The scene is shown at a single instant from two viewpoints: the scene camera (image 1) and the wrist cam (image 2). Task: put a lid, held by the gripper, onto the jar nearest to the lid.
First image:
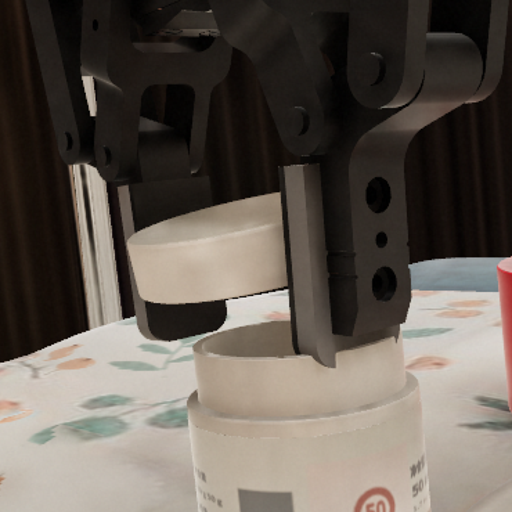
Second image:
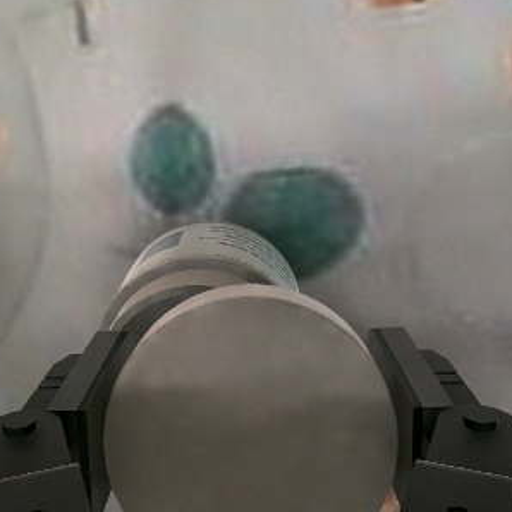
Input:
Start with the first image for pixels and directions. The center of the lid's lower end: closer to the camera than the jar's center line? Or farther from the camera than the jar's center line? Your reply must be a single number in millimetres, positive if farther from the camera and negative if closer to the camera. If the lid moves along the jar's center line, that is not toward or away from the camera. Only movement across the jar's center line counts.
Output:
+9
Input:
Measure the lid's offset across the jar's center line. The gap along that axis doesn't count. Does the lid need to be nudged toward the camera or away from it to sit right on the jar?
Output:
Toward it
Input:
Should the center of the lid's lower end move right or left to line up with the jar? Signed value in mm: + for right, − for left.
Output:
+7
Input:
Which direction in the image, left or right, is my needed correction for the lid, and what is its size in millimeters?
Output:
Right, 7 mm
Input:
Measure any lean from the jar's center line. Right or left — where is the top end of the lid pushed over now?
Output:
It is pushed over to the left.
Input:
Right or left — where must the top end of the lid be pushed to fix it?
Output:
It must be pushed to the right.
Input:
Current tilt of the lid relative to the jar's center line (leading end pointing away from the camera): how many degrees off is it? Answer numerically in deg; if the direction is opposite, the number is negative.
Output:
+5
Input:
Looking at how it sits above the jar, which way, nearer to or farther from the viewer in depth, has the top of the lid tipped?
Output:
Toward the viewer
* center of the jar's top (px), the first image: (295, 335)
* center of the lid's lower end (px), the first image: (254, 267)
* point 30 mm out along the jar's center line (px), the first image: (280, 190)
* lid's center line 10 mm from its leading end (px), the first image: (244, 222)
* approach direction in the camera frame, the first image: [0.11, 0.99, 0.11]
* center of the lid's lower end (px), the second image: (251, 417)
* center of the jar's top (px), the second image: (197, 384)
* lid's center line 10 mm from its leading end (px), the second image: (250, 438)
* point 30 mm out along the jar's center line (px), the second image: (182, 464)
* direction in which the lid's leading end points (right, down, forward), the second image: [0.02, -0.04, 1.00]
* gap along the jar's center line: 14 mm
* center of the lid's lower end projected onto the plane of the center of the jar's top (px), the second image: (251, 384)
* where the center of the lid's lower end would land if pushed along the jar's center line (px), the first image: (261, 331)
